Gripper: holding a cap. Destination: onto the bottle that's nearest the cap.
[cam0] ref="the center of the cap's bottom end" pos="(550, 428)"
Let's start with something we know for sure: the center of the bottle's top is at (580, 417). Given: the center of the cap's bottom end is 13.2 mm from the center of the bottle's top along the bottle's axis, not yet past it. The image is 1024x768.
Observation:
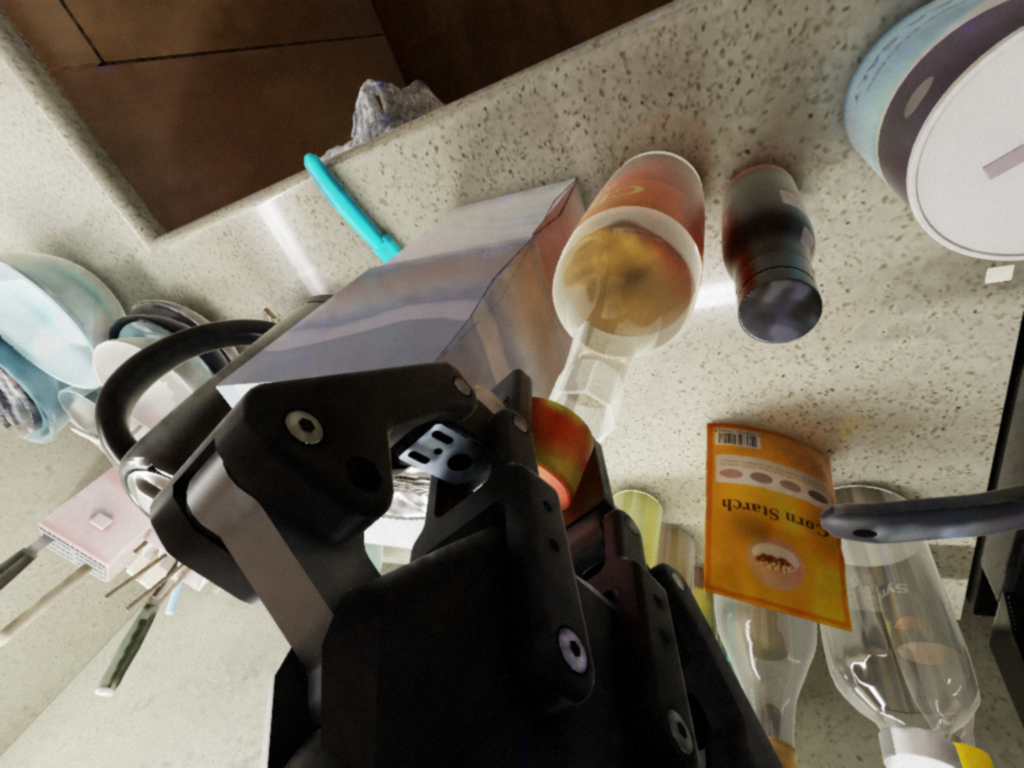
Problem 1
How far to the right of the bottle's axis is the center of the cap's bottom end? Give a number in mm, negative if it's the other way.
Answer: -8.1
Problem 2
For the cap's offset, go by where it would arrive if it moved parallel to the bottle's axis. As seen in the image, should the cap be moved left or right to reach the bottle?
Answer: Right
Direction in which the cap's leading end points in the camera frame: [0.43, -0.69, 0.58]
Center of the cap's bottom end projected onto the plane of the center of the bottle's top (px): (560, 403)
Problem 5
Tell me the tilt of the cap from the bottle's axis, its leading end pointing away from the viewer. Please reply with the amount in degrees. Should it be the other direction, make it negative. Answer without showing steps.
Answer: -11
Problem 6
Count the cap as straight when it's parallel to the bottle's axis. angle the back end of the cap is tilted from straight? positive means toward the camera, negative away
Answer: -11°
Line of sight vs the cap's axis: 57 degrees
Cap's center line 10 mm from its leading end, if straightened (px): (542, 449)
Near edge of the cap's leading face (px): (558, 401)
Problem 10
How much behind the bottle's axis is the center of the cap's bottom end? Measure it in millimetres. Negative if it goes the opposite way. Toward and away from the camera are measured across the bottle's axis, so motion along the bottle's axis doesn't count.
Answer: -3.1
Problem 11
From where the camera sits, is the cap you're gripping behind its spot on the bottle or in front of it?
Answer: In front
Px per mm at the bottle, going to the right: 2.9
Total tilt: 12 degrees
